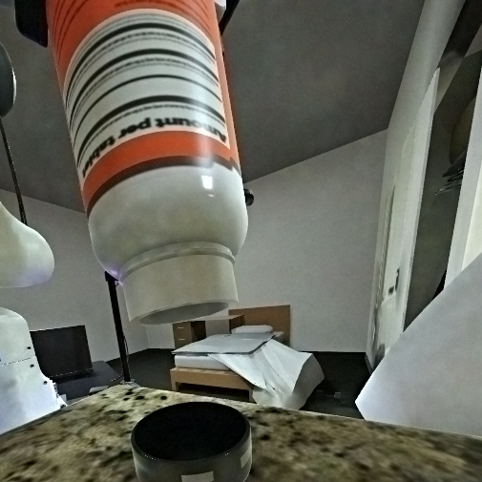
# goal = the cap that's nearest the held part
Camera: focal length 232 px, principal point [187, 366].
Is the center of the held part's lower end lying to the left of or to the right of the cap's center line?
Right

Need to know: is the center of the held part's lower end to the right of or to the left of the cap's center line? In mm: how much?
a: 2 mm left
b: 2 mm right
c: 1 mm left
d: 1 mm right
b

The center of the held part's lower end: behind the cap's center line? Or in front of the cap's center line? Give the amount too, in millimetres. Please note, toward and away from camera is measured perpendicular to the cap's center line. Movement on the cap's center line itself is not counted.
10 mm behind

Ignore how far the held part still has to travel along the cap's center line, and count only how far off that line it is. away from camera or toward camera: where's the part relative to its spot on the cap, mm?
away from camera, 10 mm

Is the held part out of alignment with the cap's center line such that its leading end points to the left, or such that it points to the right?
Right

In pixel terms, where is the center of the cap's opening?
[189, 425]

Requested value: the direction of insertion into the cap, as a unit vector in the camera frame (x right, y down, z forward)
[0.10, 0.96, 0.26]

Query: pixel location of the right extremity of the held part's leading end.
[237, 305]

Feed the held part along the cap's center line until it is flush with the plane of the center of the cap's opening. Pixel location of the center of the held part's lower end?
[194, 411]

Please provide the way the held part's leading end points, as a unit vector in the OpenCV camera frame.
[0.18, 0.98, 0.06]

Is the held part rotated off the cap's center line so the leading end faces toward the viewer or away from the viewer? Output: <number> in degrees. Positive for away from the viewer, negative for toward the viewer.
-11

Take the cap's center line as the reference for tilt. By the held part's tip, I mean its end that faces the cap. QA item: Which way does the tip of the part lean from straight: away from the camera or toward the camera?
The tip leans 11° toward the camera.

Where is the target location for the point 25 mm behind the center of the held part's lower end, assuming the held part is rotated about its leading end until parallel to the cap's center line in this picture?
[175, 233]

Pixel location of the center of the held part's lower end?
[184, 314]

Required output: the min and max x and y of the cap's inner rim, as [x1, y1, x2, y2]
[134, 402, 246, 460]
